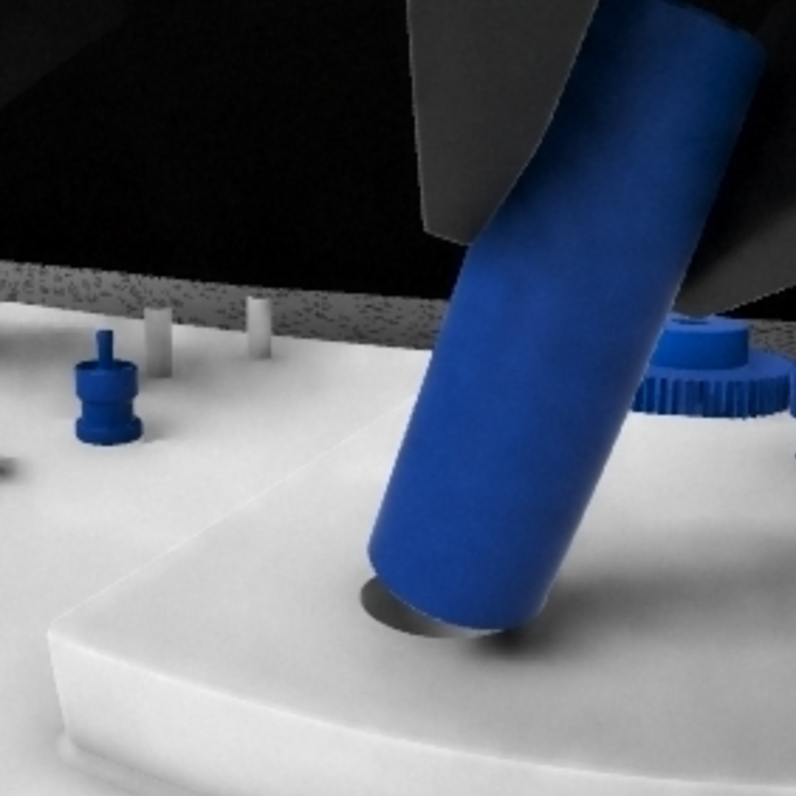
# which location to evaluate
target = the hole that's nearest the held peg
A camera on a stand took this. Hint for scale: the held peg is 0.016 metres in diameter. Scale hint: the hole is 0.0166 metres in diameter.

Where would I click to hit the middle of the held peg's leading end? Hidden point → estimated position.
(455, 573)

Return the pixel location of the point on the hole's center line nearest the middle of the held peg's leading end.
(448, 536)

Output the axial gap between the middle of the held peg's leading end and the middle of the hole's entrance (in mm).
6.4 mm

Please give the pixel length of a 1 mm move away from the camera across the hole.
4.5

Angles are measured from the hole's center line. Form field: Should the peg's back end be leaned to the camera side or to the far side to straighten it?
The back end should be leaned 9° to the far side.

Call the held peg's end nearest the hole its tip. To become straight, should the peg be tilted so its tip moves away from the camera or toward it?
It should be tilted so its tip moves toward the camera.

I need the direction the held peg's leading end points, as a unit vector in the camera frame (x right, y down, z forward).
[-0.34, 0.93, 0.16]

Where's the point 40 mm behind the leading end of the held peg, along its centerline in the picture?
(625, 128)

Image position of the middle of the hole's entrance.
(447, 595)

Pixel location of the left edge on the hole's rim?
(361, 591)

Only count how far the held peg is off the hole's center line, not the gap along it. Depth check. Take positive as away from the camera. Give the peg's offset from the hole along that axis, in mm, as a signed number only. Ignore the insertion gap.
-8.4

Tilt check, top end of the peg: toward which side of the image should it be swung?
Left

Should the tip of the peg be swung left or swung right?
It should be swung right.

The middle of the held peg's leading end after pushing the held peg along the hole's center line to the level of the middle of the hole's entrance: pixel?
(455, 636)

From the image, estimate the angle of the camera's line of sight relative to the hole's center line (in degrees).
63 degrees

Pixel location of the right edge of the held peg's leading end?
(542, 595)
